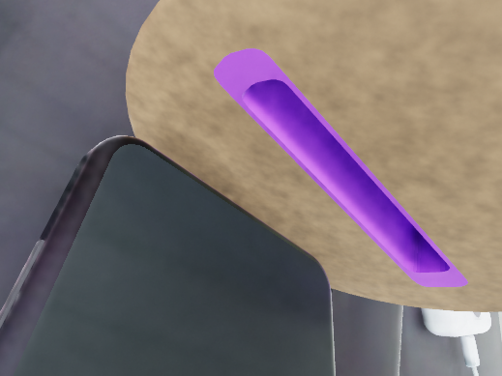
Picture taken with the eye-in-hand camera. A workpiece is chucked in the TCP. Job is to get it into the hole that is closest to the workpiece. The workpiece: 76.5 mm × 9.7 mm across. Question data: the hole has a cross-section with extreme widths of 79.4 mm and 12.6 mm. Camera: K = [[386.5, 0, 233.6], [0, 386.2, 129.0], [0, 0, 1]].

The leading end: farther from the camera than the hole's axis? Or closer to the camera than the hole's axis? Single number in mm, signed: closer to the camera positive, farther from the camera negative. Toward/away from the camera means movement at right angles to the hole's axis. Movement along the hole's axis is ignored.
-4
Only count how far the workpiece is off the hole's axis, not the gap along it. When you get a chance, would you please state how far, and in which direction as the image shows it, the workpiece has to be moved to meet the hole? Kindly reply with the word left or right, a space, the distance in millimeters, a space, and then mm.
right 29 mm
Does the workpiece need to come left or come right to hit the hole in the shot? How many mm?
Right, 29 mm
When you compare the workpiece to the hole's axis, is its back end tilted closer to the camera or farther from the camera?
closer
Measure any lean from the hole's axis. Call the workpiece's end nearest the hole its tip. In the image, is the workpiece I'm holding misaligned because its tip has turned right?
No
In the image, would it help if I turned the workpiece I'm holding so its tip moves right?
Yes
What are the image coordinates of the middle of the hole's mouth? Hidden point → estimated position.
(356, 192)
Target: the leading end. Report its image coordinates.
(230, 208)
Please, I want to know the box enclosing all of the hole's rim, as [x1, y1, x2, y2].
[247, 79, 445, 272]
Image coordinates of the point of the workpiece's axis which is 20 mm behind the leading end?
(218, 287)
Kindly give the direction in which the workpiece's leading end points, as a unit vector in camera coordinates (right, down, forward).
[0.12, -0.71, 0.69]
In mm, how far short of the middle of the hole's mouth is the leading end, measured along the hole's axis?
14 mm
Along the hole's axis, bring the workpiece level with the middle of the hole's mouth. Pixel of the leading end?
(248, 165)
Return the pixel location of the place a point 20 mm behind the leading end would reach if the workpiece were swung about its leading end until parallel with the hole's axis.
(198, 284)
